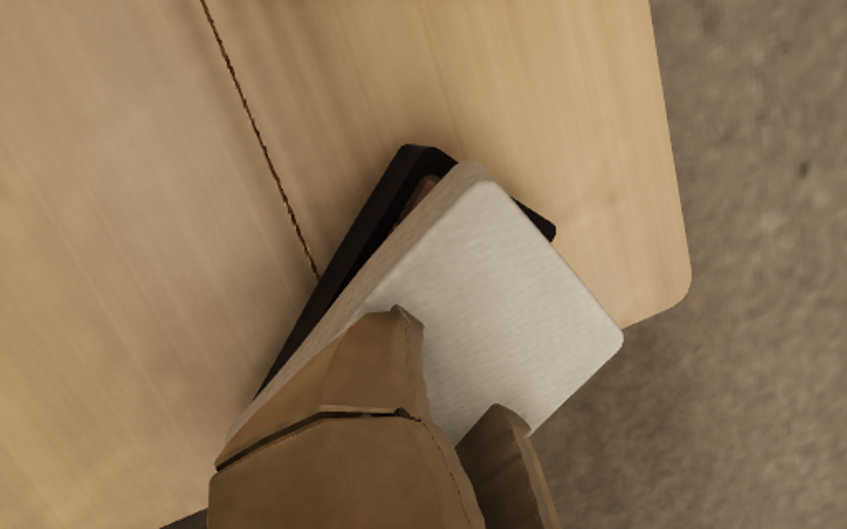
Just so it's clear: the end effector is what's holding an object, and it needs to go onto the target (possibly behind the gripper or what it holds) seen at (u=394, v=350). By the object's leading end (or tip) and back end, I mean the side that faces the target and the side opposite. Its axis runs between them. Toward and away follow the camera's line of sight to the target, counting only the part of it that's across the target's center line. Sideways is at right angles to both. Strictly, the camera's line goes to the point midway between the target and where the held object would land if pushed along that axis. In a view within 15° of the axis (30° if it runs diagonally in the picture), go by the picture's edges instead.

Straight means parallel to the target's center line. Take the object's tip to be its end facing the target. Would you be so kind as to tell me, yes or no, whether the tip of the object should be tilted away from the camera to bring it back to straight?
Yes
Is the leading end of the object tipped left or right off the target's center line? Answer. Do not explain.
Right
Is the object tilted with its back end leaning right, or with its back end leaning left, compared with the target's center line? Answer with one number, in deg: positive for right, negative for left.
-6
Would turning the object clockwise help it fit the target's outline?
No.
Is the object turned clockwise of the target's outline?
Yes.
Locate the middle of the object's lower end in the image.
[423, 361]
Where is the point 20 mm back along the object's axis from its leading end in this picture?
[434, 403]
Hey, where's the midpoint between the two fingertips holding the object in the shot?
[429, 371]
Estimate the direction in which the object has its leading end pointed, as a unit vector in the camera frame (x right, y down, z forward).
[-0.16, -0.45, 0.88]
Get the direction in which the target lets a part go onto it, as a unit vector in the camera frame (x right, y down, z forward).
[-0.22, -0.28, 0.94]
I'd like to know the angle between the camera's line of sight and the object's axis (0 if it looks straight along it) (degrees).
38 deg
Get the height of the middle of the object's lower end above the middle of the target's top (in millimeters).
13 mm
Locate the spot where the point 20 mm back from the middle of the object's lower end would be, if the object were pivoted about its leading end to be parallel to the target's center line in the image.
[438, 392]
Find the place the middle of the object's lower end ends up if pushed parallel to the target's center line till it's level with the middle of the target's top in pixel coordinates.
[415, 344]
